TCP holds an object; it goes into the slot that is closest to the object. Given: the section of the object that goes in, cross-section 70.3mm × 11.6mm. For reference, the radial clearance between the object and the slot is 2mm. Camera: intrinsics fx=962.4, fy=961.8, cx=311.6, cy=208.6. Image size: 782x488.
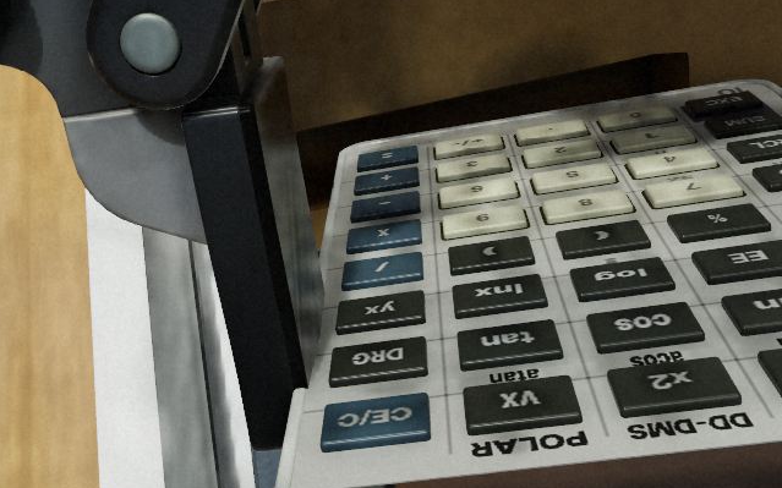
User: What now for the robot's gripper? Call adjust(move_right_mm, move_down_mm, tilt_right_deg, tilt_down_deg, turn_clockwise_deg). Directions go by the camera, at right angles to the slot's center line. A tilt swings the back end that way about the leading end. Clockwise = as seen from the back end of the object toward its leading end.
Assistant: adjust(-8.2, 1.3, 9, -1, 0)
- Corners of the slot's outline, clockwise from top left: (274, 136), (687, 46), (692, 130), (292, 216)
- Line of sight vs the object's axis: 20°
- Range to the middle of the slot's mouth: 17.6 cm
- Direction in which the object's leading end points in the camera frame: [0.09, -0.37, 0.92]
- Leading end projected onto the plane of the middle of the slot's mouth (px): (532, 125)
